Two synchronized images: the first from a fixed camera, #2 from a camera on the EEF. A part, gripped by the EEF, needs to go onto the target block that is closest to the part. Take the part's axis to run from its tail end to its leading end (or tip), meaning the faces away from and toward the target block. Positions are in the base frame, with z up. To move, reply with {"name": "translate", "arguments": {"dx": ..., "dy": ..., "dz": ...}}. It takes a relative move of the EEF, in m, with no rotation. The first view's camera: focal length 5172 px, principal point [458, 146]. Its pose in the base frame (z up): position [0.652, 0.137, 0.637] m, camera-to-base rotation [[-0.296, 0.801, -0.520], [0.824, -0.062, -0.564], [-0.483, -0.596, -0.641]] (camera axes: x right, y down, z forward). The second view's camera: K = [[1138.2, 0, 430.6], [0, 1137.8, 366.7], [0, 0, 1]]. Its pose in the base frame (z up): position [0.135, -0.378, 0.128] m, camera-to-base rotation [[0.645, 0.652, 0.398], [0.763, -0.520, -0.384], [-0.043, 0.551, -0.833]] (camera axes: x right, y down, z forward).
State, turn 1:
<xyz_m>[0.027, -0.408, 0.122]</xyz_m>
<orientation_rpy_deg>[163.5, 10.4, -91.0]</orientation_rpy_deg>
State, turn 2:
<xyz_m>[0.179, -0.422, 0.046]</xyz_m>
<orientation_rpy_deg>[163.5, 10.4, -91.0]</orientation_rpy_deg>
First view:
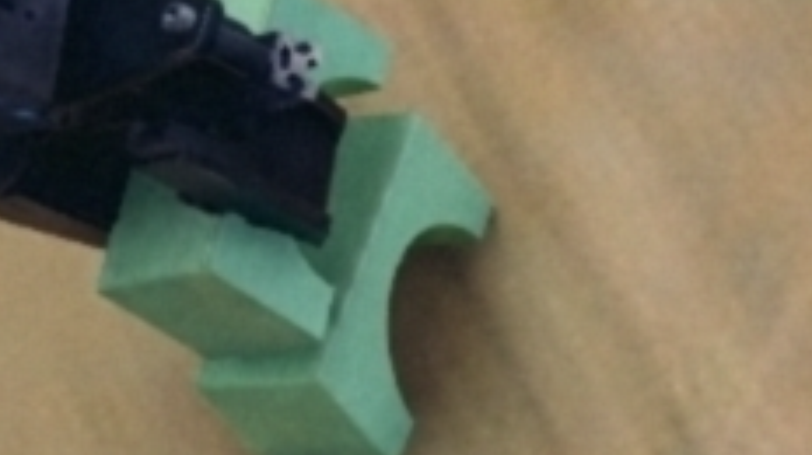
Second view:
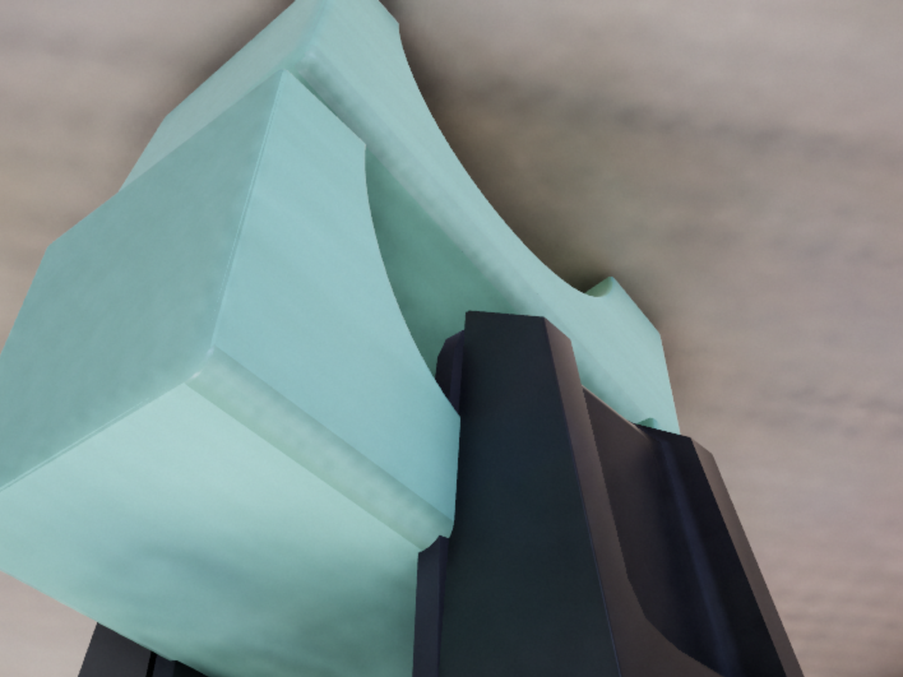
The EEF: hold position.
{"name": "translate", "arguments": {"dx": 0.000, "dy": 0.000, "dz": 0.000}}
